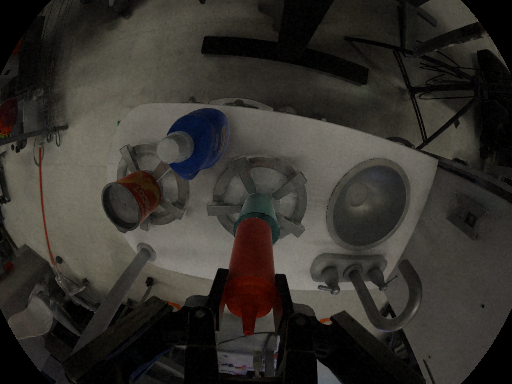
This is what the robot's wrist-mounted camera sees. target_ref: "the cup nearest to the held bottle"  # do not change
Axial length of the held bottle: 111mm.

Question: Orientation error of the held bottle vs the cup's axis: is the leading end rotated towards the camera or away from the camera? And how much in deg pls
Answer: away, 3°

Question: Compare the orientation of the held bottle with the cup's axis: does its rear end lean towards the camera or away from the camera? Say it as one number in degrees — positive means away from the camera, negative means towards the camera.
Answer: -3

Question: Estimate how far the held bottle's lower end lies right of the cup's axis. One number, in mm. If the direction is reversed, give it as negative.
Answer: -2.7

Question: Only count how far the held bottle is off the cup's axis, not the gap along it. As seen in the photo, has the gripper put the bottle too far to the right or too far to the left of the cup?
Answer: It has put it too far to the left.

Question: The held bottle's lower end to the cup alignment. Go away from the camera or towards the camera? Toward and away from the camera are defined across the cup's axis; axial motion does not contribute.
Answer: away
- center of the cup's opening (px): [256, 232]
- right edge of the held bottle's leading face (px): [271, 233]
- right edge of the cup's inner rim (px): [278, 234]
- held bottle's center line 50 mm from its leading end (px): [251, 264]
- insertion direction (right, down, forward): [0.04, -0.36, 0.93]
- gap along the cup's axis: 8.5 mm
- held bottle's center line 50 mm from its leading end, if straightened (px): [250, 267]
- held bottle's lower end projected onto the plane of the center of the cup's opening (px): [254, 228]
